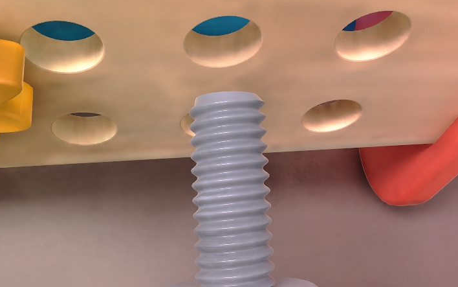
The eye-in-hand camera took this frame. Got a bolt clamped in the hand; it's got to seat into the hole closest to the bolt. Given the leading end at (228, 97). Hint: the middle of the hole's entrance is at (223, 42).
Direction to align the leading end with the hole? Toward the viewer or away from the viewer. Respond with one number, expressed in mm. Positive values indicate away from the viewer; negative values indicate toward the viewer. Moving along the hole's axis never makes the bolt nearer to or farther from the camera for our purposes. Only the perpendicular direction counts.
0
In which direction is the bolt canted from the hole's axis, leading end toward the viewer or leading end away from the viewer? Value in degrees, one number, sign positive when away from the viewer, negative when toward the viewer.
-23
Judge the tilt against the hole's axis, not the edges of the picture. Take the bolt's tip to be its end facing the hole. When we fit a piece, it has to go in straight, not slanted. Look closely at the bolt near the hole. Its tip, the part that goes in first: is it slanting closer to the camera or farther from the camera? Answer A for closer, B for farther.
A
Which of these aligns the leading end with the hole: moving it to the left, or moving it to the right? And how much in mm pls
1 mm right
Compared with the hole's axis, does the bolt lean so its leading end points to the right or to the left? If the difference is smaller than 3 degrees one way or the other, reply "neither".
Right
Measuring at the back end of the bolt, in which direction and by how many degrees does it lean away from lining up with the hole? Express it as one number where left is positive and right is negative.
+5°
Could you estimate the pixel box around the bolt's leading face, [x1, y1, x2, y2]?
[193, 89, 262, 103]
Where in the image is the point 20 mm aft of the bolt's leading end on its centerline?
(233, 194)
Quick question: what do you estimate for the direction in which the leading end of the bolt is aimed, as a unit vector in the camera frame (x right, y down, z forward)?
[-0.04, -0.99, 0.13]
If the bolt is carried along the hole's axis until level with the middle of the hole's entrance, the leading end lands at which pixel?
(220, 42)
